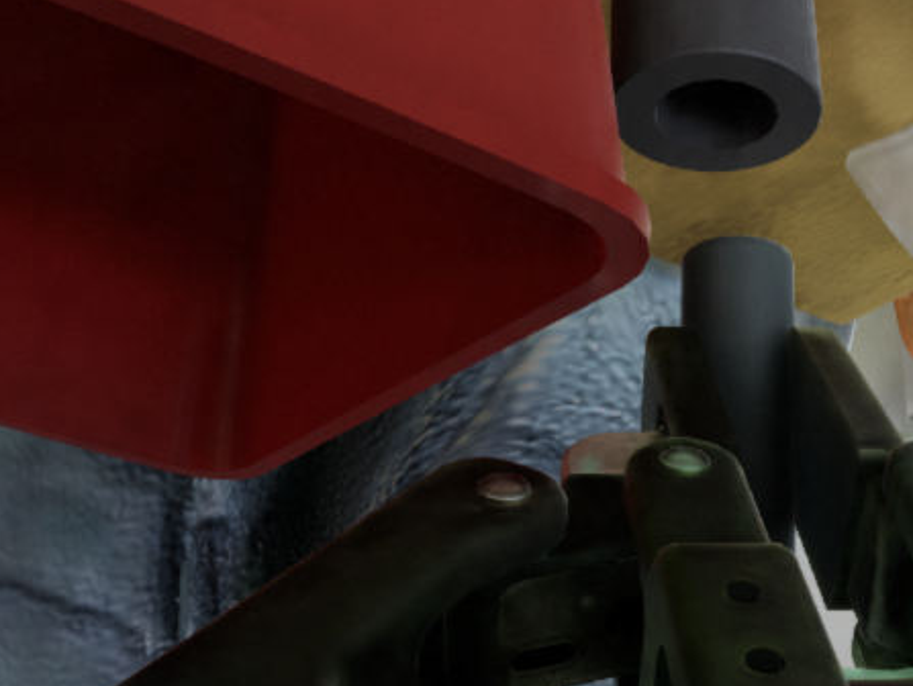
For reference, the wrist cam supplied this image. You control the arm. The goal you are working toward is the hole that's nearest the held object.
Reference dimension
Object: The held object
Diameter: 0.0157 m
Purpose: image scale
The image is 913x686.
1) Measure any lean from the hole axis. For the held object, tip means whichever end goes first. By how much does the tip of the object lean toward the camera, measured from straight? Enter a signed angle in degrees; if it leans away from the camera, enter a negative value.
7.6°

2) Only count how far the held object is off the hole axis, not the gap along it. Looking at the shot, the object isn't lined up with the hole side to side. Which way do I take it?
Left

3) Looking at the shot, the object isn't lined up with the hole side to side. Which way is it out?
Right
